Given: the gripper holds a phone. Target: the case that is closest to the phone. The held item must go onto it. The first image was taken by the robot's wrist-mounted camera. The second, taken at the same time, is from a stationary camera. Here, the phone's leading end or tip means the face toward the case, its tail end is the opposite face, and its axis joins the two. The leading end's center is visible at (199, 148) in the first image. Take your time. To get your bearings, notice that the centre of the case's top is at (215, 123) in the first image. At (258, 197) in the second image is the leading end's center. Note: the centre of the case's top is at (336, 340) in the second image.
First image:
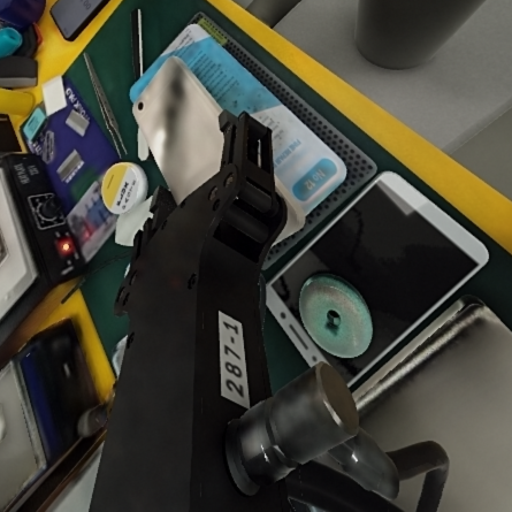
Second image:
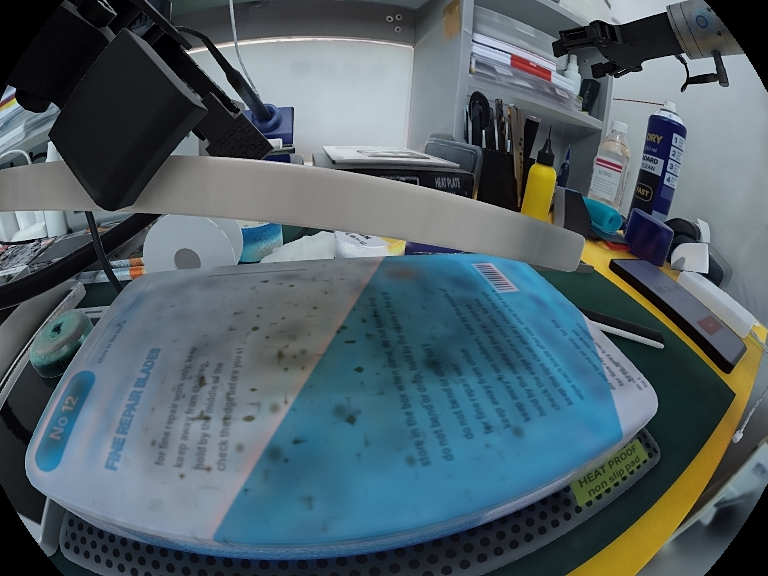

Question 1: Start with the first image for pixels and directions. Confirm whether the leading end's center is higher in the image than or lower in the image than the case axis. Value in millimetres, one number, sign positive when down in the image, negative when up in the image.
20.3

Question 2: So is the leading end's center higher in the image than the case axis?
No

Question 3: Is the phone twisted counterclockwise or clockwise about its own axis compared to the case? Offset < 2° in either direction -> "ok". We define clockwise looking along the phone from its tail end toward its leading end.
ok

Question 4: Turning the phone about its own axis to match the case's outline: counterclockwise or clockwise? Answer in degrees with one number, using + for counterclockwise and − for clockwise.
0

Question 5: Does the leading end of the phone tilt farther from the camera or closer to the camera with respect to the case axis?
Closer

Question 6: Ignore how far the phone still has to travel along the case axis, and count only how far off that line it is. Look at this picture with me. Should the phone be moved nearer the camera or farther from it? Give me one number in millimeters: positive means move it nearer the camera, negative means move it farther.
-6.8 mm
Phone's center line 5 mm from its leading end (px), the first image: (195, 148)
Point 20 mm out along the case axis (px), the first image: (205, 121)
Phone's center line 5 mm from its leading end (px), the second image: (260, 177)
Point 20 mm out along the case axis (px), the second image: (334, 276)
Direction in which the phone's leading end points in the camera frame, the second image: [-0.20, 0.92, 0.34]
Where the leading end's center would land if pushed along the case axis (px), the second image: (275, 319)
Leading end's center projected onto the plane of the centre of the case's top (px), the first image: (219, 149)

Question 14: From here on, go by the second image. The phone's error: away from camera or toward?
Away from the camera.

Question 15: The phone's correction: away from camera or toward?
Toward the camera.
